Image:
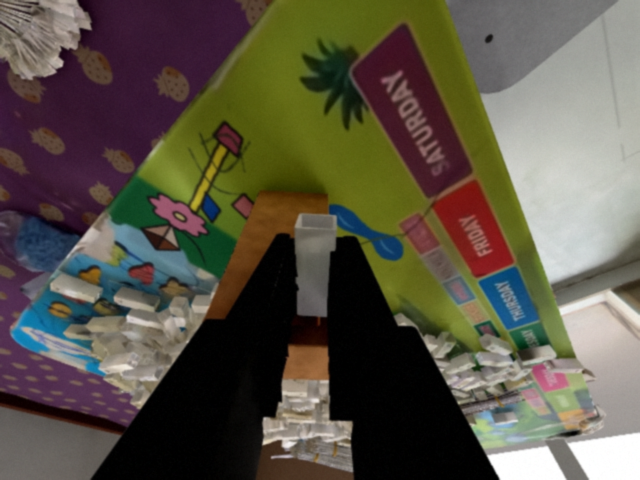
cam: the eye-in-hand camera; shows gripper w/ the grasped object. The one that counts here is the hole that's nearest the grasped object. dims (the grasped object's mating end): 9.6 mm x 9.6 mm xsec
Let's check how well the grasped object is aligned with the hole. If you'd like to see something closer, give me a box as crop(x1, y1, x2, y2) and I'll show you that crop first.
crop(240, 170, 410, 340)
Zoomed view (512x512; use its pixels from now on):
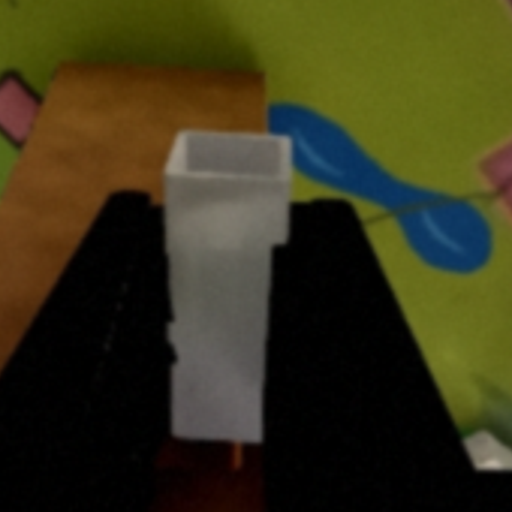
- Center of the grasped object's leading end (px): [222, 407]
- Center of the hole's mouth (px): [188, 422]
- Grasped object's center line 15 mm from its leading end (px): [227, 272]
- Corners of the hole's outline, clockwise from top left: [142, 378], [241, 383], [240, 470], [130, 466]
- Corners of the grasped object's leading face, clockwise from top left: [182, 374], [269, 380], [268, 443], [170, 437]
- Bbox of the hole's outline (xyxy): [130, 378, 241, 470]
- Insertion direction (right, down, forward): [-0.06, 0.79, 0.61]
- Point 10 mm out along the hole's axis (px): [190, 354]
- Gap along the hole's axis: 3 mm
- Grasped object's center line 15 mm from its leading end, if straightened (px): [230, 294]
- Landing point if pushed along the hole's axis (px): [221, 426]
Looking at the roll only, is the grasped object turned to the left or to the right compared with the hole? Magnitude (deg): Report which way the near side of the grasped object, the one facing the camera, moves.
3.1° left
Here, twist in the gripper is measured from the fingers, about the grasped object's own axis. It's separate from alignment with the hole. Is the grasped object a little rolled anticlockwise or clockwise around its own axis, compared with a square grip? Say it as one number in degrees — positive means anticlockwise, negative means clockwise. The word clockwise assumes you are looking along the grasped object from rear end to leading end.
-2.1
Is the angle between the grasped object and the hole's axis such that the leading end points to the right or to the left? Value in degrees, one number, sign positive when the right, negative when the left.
1.1
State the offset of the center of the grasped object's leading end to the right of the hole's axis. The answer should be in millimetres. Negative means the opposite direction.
3
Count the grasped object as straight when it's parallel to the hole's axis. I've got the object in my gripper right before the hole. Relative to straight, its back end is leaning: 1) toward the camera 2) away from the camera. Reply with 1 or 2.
2
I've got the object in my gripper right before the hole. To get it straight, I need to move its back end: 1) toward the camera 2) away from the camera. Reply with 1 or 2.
1
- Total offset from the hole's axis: 3 mm
